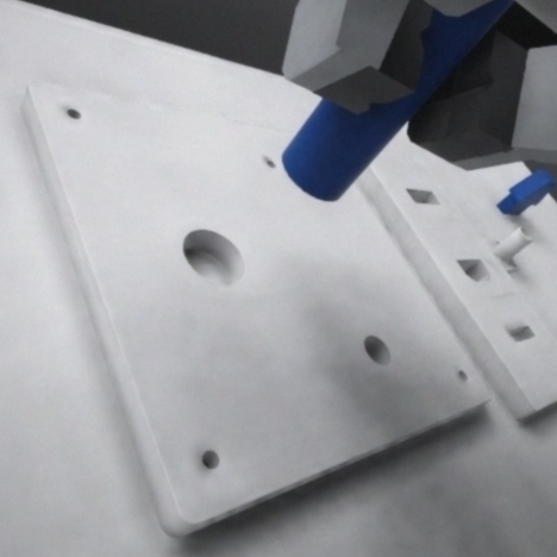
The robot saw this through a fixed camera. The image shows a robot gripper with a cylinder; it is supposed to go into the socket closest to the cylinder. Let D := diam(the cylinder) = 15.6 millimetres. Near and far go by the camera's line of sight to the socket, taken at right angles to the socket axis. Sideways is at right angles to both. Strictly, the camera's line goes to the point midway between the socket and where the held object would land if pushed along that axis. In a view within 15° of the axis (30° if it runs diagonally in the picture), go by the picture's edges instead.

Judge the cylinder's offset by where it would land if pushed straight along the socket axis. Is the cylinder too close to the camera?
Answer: No.
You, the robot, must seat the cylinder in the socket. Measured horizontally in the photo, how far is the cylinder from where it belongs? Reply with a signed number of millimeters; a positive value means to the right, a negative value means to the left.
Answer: +5.7 mm
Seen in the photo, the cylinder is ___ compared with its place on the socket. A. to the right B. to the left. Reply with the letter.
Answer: A
